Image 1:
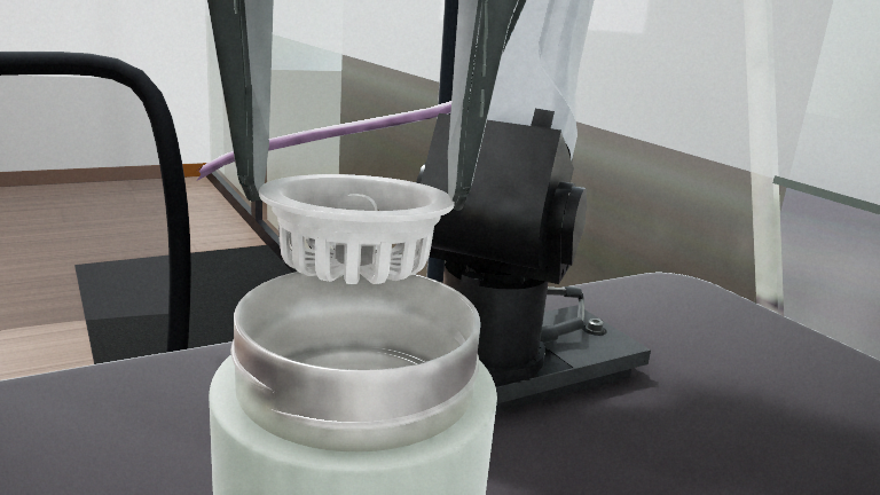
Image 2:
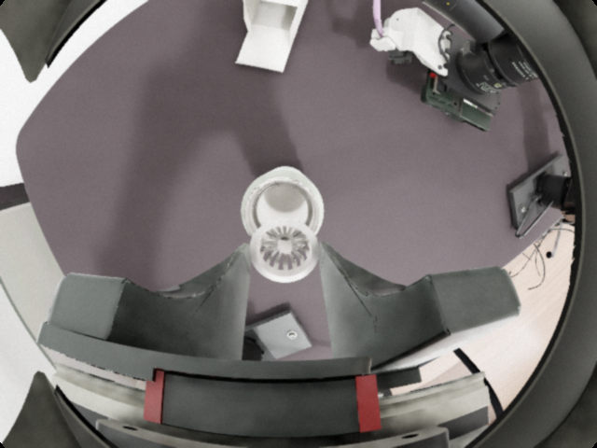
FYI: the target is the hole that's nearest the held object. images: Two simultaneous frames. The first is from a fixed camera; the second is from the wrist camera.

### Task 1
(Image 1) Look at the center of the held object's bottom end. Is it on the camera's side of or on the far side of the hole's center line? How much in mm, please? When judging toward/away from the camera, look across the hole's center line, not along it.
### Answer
far side, 15.9 mm
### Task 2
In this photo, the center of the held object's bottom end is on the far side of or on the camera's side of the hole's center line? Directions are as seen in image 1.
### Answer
far side
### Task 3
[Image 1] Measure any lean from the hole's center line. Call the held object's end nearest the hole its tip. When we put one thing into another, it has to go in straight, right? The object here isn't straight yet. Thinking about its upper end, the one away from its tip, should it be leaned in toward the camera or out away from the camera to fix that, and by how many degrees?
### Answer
In toward the camera, 4 degrees.
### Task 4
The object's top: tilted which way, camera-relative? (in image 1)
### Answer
Away from the camera.
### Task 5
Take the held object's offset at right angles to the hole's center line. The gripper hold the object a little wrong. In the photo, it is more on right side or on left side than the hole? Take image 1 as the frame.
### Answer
Left side
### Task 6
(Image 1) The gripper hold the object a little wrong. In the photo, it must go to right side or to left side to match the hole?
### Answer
Right side
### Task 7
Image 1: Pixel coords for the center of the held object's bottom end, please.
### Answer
(354, 266)
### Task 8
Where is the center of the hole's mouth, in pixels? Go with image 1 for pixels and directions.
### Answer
(359, 310)
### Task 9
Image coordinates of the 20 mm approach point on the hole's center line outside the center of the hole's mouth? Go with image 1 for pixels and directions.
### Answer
(363, 218)
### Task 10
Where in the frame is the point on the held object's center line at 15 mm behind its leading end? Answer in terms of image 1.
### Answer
(357, 201)
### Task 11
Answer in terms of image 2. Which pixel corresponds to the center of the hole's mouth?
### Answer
(281, 217)
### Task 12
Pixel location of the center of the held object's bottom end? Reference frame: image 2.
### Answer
(284, 241)
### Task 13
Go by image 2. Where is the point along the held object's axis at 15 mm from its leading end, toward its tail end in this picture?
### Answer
(284, 251)
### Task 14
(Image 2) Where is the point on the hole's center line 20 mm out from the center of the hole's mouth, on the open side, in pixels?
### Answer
(280, 224)
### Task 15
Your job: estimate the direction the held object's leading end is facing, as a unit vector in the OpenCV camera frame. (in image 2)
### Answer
[-0.03, -0.31, 0.95]
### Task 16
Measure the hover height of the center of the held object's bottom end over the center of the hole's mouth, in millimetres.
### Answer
3.5 mm
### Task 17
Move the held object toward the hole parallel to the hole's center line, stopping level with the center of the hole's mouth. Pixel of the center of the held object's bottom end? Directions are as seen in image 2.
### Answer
(285, 240)
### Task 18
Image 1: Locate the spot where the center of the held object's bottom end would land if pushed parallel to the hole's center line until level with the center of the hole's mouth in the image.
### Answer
(354, 280)
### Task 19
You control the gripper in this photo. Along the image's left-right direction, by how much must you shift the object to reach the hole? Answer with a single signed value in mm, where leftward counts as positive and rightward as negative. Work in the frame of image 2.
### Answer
+3.7 mm
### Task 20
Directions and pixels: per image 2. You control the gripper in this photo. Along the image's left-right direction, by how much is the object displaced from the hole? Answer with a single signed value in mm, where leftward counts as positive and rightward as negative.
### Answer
-3.7 mm
